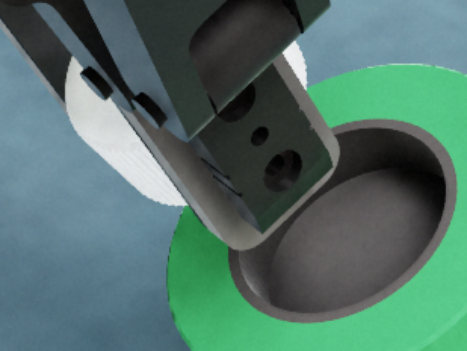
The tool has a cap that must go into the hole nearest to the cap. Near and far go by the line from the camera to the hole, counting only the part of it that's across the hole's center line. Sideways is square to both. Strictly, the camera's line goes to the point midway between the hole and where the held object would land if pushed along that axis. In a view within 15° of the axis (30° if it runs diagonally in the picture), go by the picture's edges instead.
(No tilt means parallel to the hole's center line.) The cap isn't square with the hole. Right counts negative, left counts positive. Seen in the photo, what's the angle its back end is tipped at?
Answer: 6°
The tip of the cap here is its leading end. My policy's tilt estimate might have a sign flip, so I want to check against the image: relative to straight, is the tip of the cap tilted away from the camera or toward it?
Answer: The tip is tilted away from the camera.
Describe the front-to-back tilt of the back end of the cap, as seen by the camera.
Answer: Leaning toward the camera
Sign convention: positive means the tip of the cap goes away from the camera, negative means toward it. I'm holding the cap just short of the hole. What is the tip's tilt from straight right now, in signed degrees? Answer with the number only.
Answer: 3
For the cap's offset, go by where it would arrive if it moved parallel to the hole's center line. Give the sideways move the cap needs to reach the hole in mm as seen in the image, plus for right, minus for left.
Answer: +5.6 mm
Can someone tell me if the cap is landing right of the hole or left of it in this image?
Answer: It's landing left of it.
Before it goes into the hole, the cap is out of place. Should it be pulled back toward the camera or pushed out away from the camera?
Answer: Pulled back
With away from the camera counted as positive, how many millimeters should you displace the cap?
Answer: -12.5 mm
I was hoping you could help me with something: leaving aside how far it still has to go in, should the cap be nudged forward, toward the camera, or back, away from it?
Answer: forward
